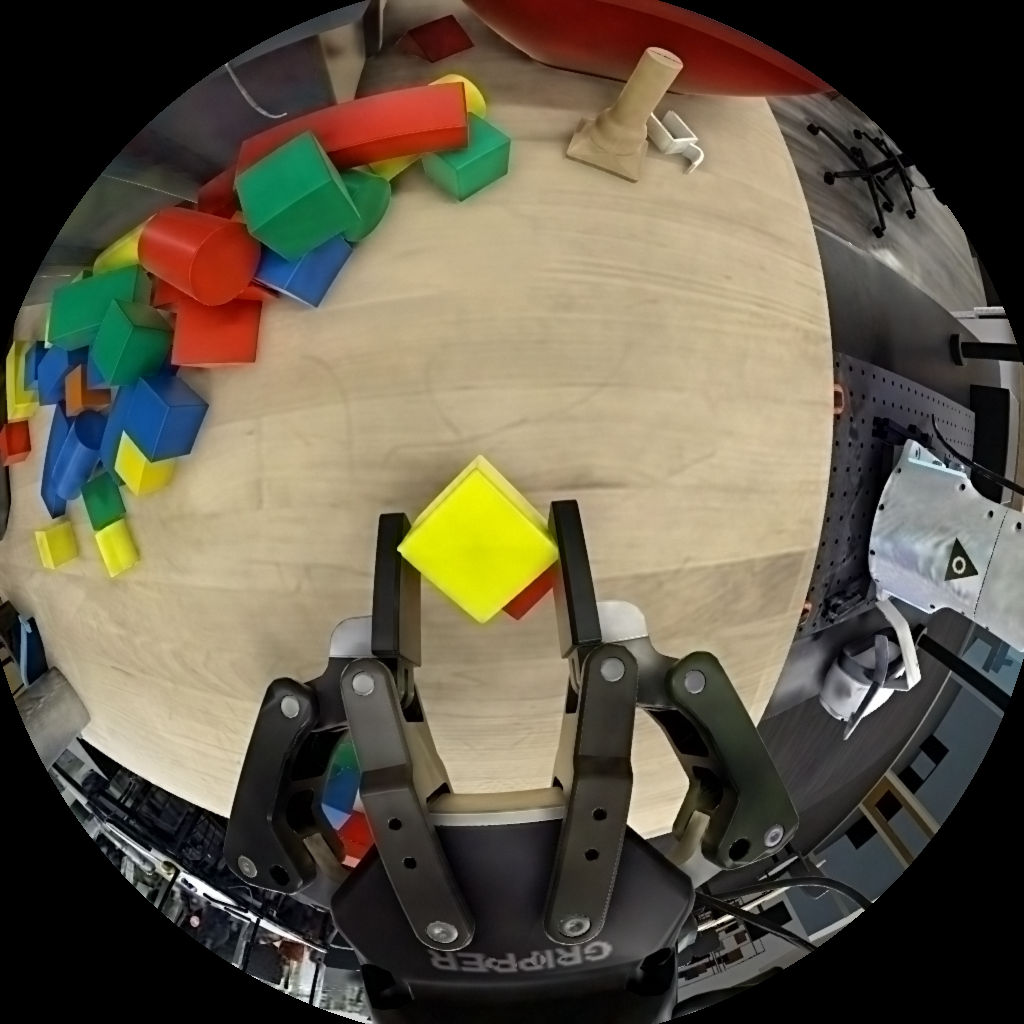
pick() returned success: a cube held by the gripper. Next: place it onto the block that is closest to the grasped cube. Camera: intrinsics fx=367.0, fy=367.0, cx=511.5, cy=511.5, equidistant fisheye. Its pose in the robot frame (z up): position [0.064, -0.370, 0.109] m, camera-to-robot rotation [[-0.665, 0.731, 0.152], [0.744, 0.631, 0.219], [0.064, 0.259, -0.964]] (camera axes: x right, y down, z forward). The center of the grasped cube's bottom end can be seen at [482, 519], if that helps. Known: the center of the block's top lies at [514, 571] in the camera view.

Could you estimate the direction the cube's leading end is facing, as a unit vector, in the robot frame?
[-0.01, 0.01, -1.00]
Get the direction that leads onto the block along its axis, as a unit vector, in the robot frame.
[0.00, 0.00, -1.00]
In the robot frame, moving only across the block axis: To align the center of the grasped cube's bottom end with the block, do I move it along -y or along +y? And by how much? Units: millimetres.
+y, 21.7 mm
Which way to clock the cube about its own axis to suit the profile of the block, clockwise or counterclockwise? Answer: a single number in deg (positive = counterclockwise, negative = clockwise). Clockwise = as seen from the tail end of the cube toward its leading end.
4
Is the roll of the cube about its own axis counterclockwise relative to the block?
No
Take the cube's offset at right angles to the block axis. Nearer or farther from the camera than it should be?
nearer
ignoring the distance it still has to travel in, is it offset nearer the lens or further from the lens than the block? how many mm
nearer the lens, 21.4 mm
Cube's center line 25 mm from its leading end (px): [479, 547]
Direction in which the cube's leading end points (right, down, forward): [-0.05, -0.26, 0.96]
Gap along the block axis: 5.2 mm
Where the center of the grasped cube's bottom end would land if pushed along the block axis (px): [482, 514]
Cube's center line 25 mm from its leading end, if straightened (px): [480, 546]
